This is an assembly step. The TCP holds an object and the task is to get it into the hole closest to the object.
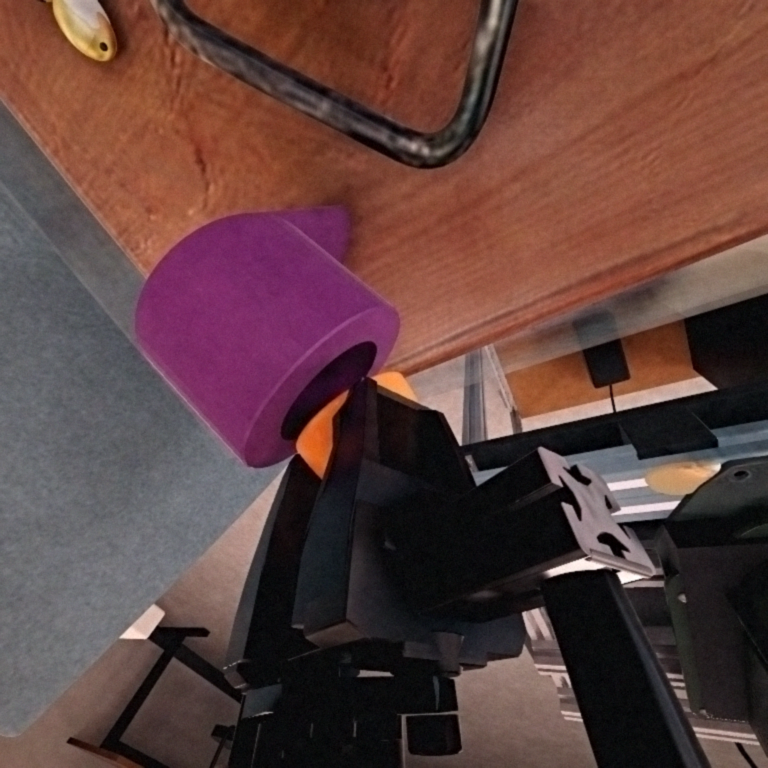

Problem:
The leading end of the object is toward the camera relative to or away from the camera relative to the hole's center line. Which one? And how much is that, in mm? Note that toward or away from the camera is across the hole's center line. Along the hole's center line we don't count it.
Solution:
2.5 mm away
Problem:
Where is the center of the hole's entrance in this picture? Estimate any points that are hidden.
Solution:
(332, 392)
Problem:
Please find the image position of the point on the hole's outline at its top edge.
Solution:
(376, 346)
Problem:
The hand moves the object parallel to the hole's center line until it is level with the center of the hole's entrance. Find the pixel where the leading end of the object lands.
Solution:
(333, 394)
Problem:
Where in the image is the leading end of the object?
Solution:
(349, 409)
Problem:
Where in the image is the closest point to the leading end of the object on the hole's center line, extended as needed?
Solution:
(348, 407)
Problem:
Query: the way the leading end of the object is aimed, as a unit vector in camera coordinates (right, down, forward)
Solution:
[-0.59, -0.75, 0.30]
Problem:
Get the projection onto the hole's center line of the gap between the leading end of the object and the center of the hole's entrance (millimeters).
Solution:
6.5
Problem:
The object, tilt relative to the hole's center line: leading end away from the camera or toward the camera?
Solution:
away
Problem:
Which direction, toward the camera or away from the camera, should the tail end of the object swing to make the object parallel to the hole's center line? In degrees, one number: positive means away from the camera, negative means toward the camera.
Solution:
5
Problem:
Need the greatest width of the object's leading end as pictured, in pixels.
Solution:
125
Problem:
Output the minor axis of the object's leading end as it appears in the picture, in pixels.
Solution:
38
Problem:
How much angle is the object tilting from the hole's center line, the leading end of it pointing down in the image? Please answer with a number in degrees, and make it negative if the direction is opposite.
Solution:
-10
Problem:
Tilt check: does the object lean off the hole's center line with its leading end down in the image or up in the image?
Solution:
up
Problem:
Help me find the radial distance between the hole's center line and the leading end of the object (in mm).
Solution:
2.5
